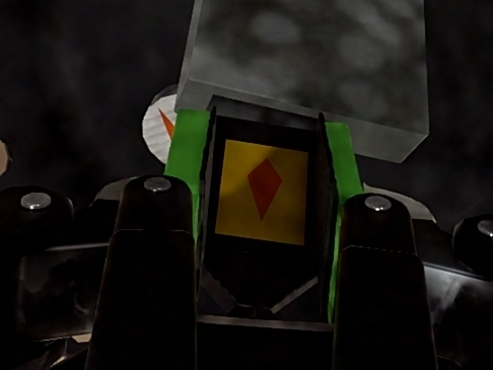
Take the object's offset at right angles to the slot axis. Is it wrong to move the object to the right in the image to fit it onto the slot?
No
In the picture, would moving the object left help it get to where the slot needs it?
No
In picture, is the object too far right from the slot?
No
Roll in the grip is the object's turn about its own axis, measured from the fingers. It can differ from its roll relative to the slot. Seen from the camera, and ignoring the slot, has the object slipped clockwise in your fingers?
Yes
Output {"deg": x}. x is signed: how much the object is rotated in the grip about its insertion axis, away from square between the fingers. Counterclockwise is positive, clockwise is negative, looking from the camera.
{"deg": -8}
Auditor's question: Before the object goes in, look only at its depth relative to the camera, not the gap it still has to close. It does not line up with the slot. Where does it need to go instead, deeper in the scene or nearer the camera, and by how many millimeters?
Deeper in the scene, 10.3 mm
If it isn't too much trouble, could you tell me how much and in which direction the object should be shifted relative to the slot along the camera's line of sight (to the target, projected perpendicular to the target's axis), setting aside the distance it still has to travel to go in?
10.3 mm away from the camera
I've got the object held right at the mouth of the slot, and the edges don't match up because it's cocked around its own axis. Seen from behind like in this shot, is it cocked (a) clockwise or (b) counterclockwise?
b
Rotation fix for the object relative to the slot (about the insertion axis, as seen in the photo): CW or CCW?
CW
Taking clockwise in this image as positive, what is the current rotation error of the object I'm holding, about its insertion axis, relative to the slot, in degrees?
-5°
